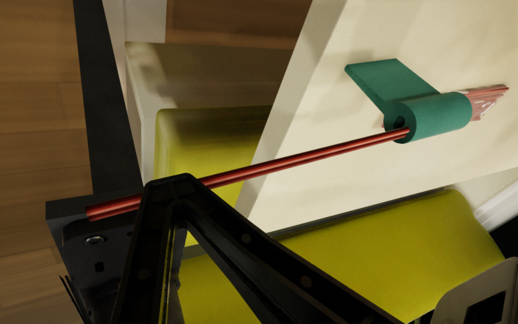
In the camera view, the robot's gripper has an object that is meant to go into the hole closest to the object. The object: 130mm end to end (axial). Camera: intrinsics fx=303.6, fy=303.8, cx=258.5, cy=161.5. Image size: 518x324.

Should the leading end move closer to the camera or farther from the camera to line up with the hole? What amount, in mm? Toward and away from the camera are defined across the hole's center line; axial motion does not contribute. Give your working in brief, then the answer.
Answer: Leading end at [405, 132], hole at [398, 123]
Gap along the axis ≈ 1.8 mm
Pushed straight in, it lands at [408, 131]
Its miss has a component of 7.1 px closer to the camera
Scale that way ≈ 1.73 px/mm
Offset = 7.1 / 1.73 = 4.1 mm
=> 4.1 mm farther

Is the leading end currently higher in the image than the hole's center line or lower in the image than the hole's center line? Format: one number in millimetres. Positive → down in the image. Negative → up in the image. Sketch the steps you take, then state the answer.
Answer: Leading end at [405, 132], hole at [398, 123]
Gap along the axis ≈ 1.8 mm
Pushed straight in, it lands at [408, 131]
Its miss has a component of 9.7 px down in the image
Scale that way ≈ 2.15 px/mm
Offset = 9.7 / 2.15 = 4.5 mm
=> 4.5

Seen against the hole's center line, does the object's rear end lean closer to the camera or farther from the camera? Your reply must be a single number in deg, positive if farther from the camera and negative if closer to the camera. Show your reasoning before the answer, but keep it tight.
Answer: If it were straight, the object would be seen about 44° from end-on
It's seen about 39° from end-on
Its rear end leans 44 - 39 = 5° closer to the camera, so its leading end points farther from the camera
=> -5
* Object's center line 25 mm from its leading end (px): [365, 142]
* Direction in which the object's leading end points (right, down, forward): [0.88, -0.22, 0.42]
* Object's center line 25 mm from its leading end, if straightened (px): [361, 142]
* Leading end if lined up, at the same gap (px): [396, 124]
